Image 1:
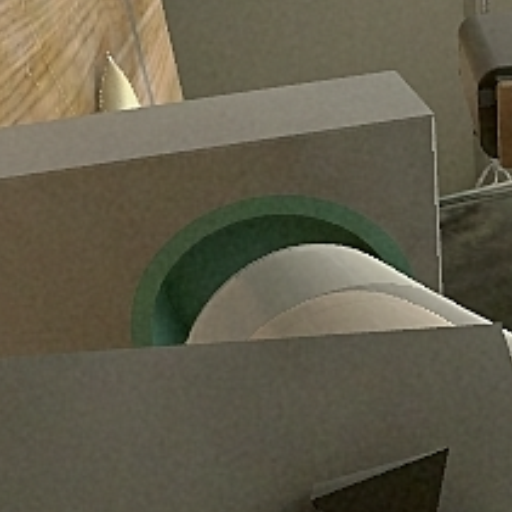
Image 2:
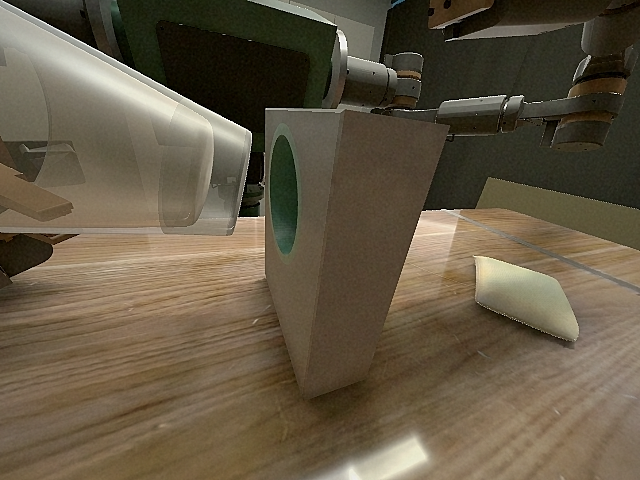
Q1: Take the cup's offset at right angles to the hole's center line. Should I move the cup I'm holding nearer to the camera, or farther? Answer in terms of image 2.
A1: I should move it nearer.
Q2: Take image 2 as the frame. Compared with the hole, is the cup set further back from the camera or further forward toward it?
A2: Further back
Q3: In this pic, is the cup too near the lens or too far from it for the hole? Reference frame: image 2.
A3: Too far
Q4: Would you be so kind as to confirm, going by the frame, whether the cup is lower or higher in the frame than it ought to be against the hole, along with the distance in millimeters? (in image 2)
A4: Higher, 6.9 mm
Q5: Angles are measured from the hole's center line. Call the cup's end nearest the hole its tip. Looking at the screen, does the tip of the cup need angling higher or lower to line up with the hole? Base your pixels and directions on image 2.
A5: Higher
